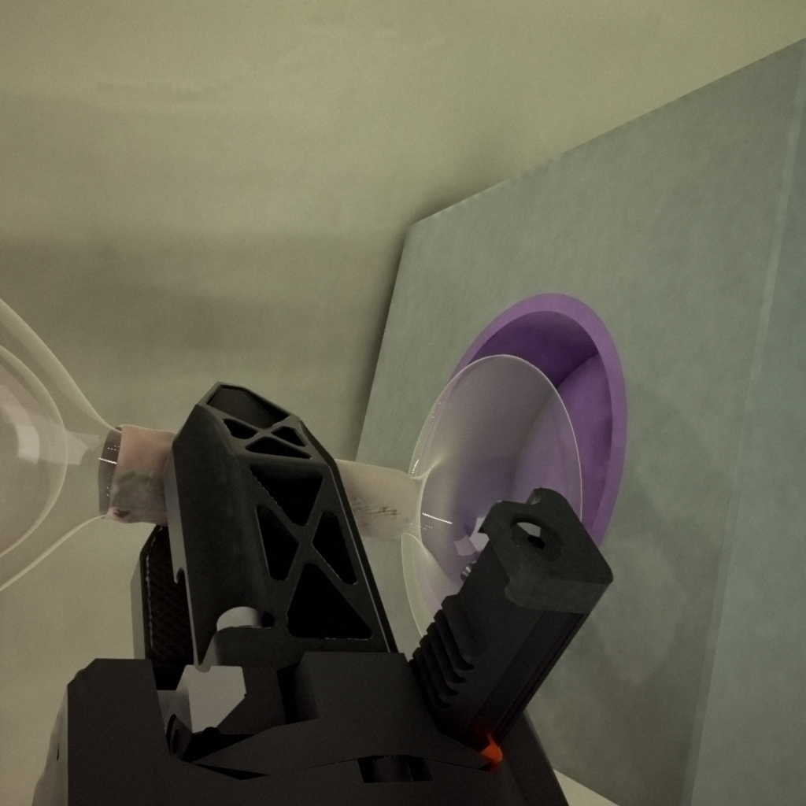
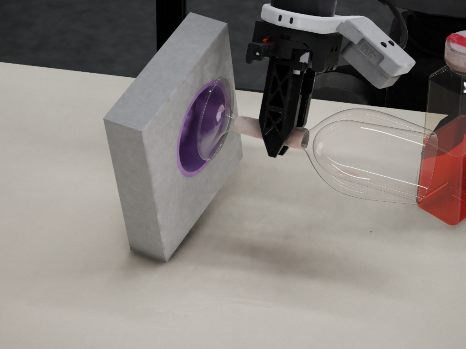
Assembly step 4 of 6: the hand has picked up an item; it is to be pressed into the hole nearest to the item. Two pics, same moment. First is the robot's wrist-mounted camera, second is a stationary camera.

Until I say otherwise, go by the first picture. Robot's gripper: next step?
Tilt the item's back end 6° up in the image, pivoting on its leading end. Move the item 11 mm up in the image and 5 mm away from the camera. Then slide it straight in.
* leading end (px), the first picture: [482, 513]
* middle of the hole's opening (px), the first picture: [502, 466]
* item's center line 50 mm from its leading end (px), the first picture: [259, 489]
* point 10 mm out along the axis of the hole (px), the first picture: [464, 456]
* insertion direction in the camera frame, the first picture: [0.87, 0.25, 0.42]
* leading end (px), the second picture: [214, 118]
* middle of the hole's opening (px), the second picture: [202, 128]
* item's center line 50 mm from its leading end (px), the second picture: [272, 132]
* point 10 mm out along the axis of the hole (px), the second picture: [213, 132]
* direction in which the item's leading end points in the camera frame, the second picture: [-0.92, -0.23, 0.33]
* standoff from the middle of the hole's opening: 5 mm
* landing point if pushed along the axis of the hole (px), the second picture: [209, 116]
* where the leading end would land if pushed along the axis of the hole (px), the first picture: [501, 518]
